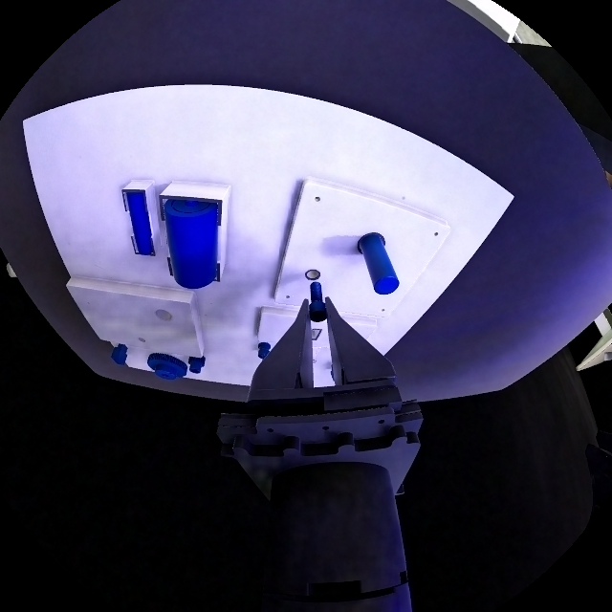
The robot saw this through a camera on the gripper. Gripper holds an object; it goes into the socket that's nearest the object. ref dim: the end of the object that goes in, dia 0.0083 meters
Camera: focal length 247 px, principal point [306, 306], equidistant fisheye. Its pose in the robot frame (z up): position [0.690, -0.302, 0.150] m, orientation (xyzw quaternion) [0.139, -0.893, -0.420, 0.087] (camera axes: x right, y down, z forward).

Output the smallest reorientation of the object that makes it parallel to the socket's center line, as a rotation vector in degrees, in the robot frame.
[-1, 0, 0]
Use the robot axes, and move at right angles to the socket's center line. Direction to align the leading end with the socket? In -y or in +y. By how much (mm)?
+y, 1.5 mm
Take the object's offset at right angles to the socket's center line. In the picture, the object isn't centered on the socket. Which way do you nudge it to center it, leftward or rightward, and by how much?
Leftward, 1.3 mm
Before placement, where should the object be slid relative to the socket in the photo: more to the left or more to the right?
It should be slid more to the left.
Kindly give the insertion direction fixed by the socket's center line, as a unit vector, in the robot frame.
[0.00, 0.00, -1.00]
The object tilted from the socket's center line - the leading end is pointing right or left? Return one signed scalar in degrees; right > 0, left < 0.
-1
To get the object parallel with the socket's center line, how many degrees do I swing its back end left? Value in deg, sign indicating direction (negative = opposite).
1
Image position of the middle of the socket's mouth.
[312, 275]
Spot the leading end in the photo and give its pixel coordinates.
[315, 285]
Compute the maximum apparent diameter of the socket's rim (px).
12 px
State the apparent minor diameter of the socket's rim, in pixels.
8 px
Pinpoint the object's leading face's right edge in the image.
[321, 284]
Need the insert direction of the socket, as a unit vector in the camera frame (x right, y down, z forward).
[-0.04, -0.77, 0.63]
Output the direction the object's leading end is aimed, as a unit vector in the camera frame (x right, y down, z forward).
[-0.05, -0.77, 0.64]
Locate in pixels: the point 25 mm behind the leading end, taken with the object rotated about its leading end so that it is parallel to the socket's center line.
[318, 312]
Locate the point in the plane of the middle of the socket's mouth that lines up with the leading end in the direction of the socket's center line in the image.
[314, 273]
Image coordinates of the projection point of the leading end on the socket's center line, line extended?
[313, 286]
